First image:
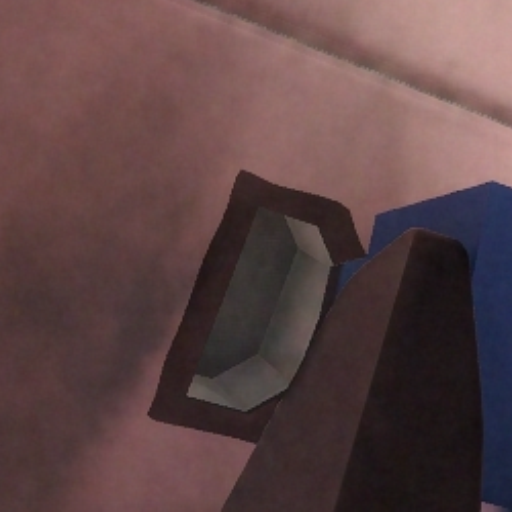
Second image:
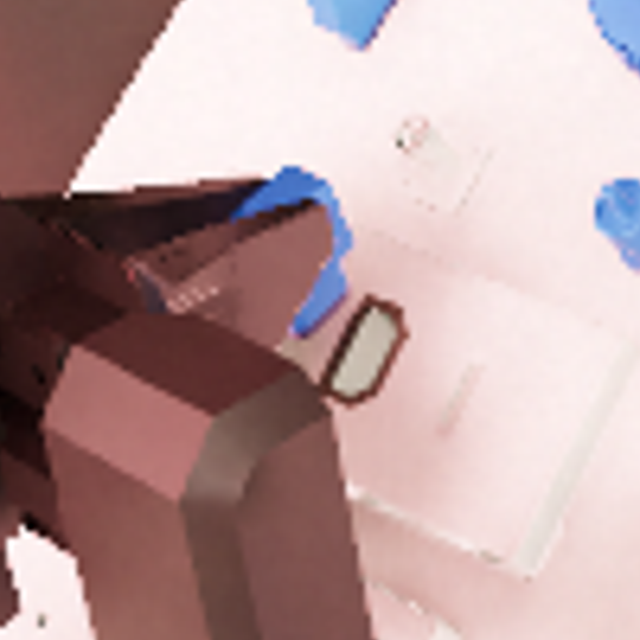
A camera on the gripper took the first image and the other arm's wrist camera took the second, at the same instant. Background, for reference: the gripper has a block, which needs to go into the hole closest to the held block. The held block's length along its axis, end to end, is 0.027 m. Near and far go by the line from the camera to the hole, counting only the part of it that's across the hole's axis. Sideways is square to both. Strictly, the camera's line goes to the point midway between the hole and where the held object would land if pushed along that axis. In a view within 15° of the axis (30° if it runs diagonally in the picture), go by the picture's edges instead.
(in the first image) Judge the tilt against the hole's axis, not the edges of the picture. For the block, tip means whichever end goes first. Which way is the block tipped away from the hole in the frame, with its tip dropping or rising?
dropping

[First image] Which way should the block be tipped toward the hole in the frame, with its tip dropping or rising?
rising

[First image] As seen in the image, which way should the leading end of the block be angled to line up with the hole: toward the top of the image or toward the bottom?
top

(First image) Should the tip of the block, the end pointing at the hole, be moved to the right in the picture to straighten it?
Yes

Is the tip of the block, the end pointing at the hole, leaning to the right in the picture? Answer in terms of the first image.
No
